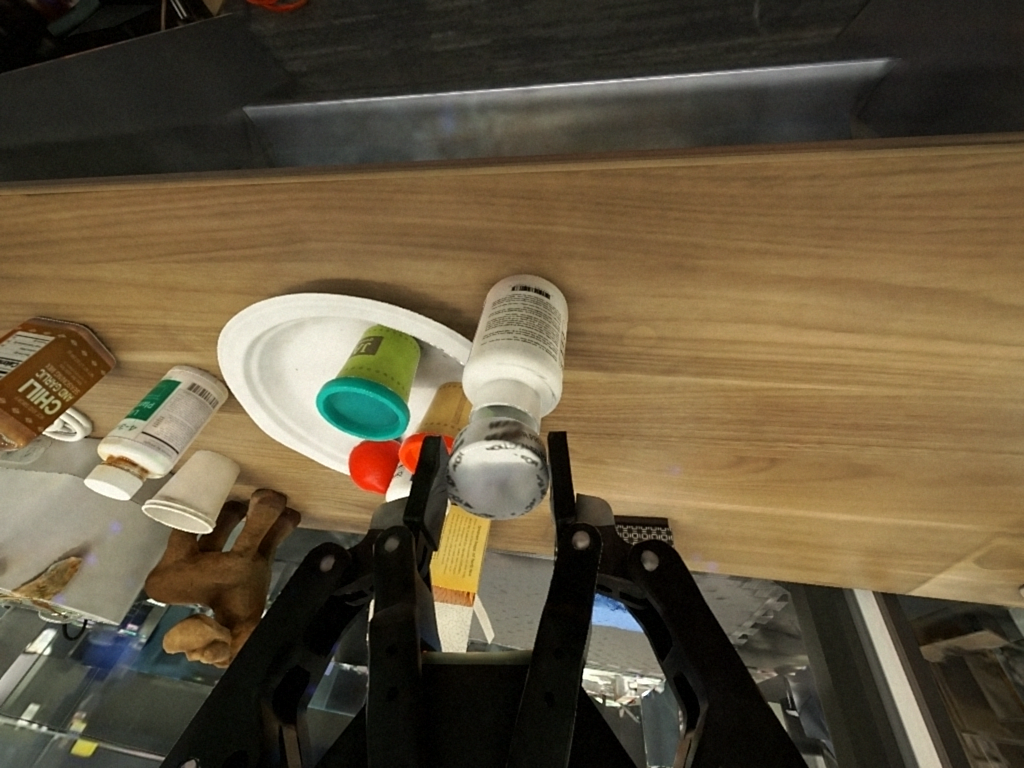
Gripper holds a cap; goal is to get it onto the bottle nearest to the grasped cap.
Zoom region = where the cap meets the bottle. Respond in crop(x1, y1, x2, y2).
crop(420, 370, 560, 510)
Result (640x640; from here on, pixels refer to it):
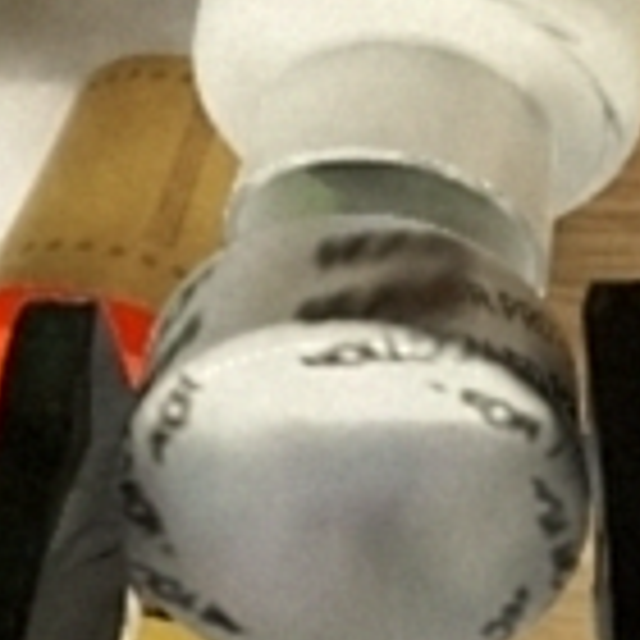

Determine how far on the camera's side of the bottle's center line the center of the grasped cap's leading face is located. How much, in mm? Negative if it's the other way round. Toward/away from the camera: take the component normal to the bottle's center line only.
-1

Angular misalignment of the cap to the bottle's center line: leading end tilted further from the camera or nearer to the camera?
Further

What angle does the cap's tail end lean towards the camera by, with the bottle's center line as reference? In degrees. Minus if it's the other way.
+19.4

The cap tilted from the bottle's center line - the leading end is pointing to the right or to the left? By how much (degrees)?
3.4° left

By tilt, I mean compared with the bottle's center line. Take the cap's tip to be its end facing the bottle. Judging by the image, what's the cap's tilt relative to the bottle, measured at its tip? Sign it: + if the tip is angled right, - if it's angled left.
-3.4°

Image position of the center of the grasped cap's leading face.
(361, 381)

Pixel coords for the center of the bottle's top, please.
(385, 255)

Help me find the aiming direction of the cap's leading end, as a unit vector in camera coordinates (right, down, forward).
[0.03, -0.50, 0.87]

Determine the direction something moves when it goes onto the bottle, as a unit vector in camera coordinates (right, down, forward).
[0.14, -0.74, 0.66]

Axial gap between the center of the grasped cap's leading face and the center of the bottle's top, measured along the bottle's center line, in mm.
13 mm

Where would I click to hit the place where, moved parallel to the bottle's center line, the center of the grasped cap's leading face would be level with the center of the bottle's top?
(385, 259)

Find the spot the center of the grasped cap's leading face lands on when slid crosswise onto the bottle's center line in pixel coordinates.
(361, 378)
